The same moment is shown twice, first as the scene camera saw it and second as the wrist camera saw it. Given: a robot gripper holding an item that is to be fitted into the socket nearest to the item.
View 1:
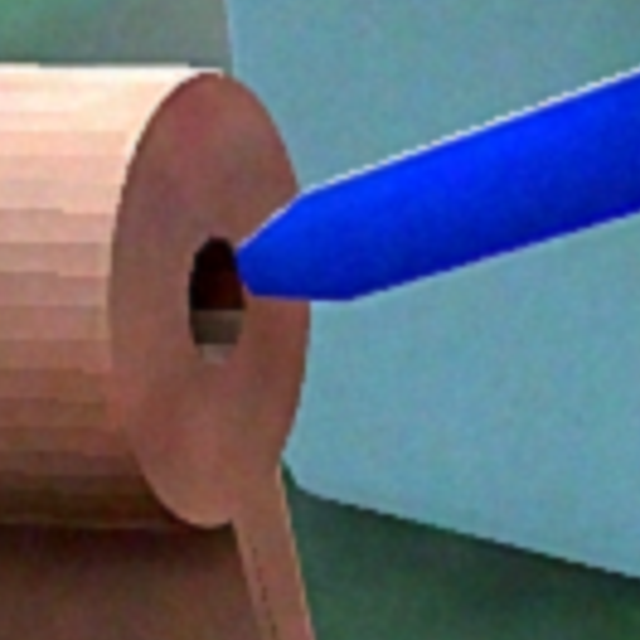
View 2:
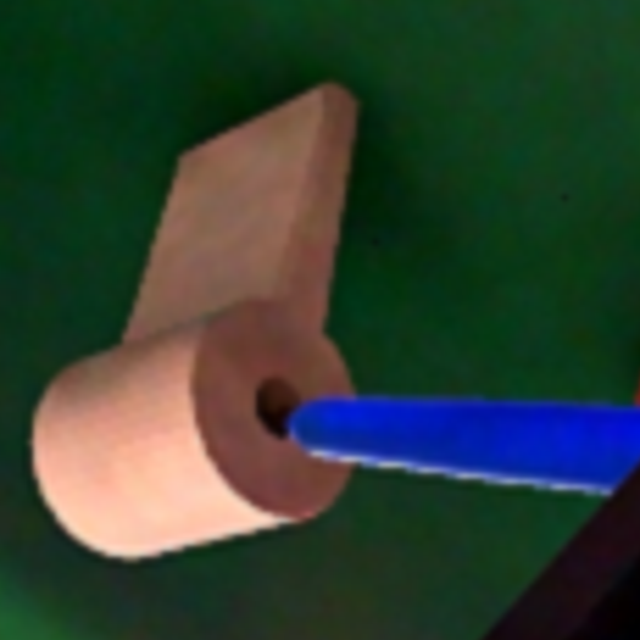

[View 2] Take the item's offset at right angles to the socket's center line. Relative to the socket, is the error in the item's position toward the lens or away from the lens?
Toward the lens
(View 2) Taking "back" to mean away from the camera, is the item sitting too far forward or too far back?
too far forward
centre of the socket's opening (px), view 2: [279, 407]
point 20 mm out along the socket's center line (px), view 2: [399, 370]
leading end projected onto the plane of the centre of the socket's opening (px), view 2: [281, 430]
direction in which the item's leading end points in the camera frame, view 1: [-0.92, 0.27, 0.27]
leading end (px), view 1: [251, 271]
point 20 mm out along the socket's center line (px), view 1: [543, 308]
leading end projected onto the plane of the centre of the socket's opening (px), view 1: [200, 269]
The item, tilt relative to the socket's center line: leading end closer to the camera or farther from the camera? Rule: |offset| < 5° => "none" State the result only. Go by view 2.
farther
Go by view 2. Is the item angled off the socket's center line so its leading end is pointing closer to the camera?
no
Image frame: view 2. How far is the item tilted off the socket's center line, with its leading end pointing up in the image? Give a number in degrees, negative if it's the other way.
10
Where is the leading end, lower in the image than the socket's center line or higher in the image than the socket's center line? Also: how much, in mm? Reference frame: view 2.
lower, 3 mm
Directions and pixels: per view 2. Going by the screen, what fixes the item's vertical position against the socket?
Bring it higher
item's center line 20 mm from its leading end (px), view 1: [561, 167]
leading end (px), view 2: [299, 425]
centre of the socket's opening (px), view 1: [216, 300]
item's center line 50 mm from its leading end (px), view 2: [577, 446]
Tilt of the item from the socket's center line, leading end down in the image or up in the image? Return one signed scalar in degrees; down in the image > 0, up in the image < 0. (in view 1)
18
